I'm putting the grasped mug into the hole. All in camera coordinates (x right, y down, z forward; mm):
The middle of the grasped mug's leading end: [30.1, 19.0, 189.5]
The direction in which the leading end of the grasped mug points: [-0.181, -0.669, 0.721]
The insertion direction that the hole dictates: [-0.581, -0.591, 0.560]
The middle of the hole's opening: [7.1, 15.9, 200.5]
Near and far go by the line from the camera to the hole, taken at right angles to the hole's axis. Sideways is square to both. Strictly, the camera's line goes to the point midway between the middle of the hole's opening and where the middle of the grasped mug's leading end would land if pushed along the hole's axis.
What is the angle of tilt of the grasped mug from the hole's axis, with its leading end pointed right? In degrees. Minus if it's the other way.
+20

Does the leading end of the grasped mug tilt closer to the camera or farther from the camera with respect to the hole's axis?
Farther

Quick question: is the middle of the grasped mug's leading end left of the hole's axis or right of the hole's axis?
Right
